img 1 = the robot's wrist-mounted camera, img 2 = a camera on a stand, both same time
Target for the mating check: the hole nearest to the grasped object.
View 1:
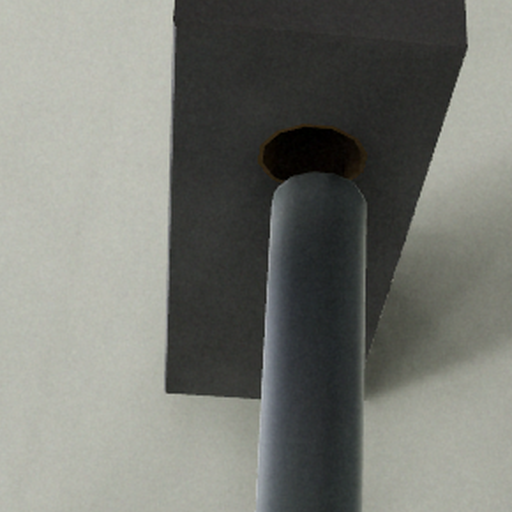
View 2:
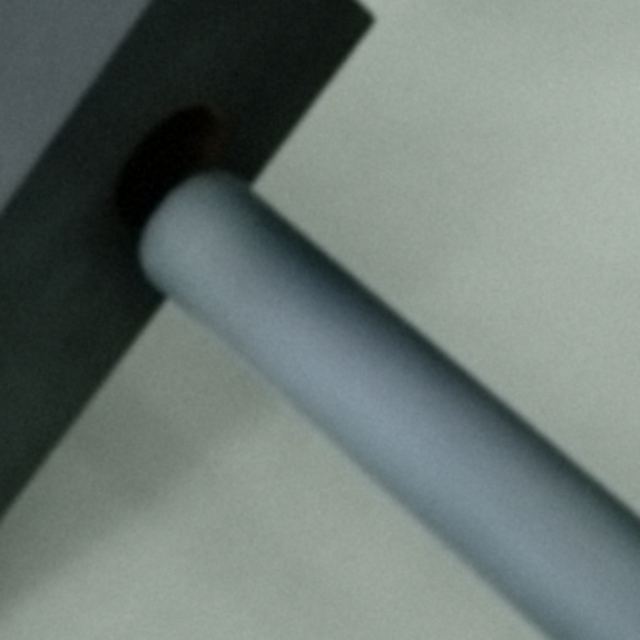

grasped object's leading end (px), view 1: (319, 193)
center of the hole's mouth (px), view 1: (312, 158)
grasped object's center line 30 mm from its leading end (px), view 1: (310, 458)
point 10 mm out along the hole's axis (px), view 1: (310, 239)
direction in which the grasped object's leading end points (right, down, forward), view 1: [0.02, -0.89, 0.46]
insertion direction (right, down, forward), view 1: [0.01, -0.88, 0.47]
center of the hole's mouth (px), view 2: (168, 168)
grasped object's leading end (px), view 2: (181, 217)
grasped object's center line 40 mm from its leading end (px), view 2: (594, 579)
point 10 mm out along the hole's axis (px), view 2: (262, 246)
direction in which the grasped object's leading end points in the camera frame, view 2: [-0.63, -0.64, 0.43]
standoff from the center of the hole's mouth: 3 mm
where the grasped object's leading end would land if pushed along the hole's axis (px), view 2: (156, 196)
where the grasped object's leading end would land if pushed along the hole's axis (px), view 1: (319, 171)
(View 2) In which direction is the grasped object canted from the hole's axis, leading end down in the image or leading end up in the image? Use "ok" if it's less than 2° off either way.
ok
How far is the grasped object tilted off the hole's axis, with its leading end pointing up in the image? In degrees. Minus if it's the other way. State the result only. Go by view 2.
+1
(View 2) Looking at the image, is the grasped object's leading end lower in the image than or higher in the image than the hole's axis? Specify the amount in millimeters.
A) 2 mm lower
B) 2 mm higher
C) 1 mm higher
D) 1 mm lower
A
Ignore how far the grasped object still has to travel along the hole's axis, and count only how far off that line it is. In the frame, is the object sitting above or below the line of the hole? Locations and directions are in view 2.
Below
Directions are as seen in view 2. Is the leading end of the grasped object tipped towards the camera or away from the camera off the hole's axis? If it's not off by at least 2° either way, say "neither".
neither
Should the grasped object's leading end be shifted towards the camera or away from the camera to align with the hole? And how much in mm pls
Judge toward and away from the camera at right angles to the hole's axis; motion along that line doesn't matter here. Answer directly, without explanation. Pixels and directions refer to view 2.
towards, 1 mm
